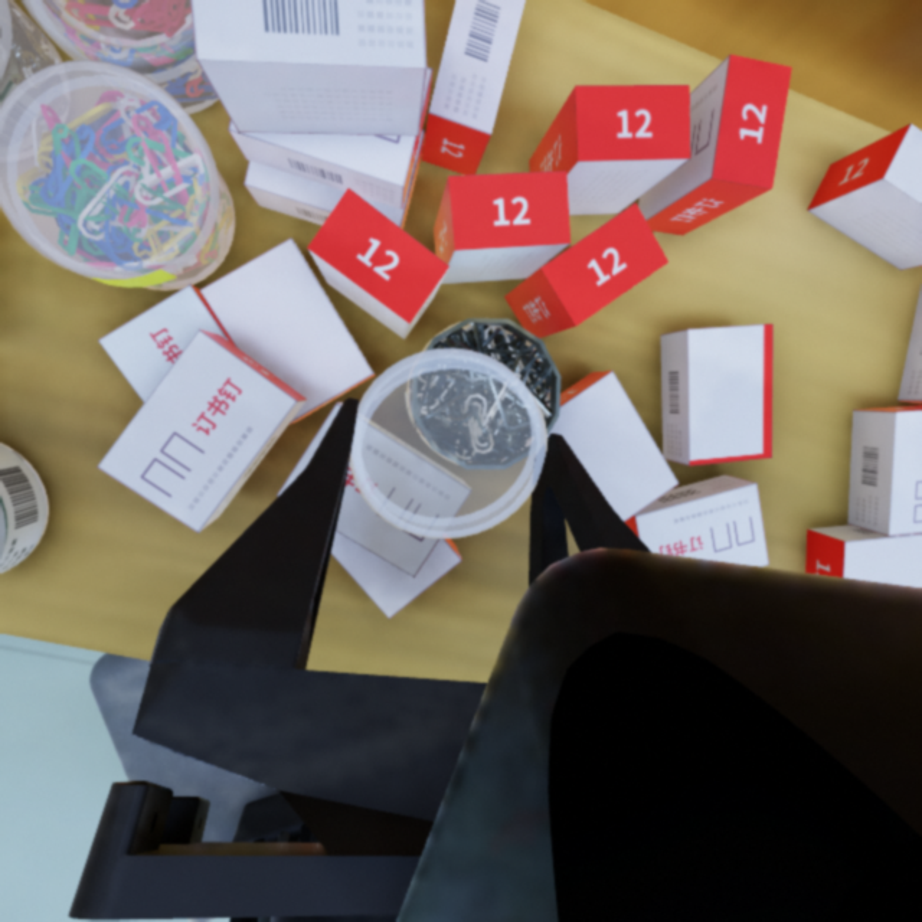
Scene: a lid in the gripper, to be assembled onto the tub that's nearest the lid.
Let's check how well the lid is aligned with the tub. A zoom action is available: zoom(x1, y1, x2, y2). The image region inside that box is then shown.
zoom(240, 200, 710, 670)
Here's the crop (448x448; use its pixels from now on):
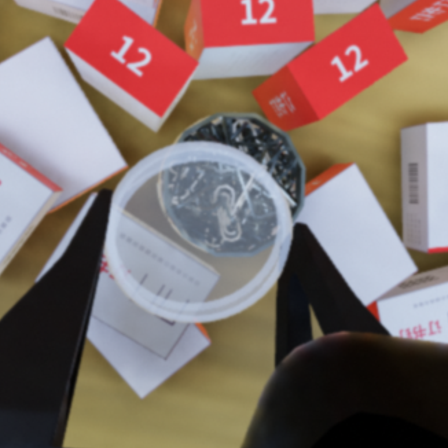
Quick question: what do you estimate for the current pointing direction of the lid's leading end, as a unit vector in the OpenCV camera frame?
[-0.13, -0.40, 0.91]
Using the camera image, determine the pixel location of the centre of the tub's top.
(235, 185)
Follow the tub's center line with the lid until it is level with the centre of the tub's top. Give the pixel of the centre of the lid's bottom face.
(192, 227)
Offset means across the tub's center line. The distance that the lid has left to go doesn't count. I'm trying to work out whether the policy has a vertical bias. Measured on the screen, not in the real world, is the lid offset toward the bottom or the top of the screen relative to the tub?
Bottom
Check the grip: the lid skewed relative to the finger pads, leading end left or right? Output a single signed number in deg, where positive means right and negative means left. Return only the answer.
0
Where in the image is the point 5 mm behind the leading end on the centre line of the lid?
(199, 238)
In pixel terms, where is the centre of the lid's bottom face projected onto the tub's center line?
(245, 186)
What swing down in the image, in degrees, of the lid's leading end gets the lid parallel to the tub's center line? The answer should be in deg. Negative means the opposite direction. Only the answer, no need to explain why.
16
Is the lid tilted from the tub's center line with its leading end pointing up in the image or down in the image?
Up
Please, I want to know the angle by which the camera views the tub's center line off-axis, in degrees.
10 degrees
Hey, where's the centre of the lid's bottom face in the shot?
(197, 231)
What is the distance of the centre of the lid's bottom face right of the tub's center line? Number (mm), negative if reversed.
-14.7
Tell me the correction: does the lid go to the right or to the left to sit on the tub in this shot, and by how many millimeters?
To the right, 14.7 millimeters
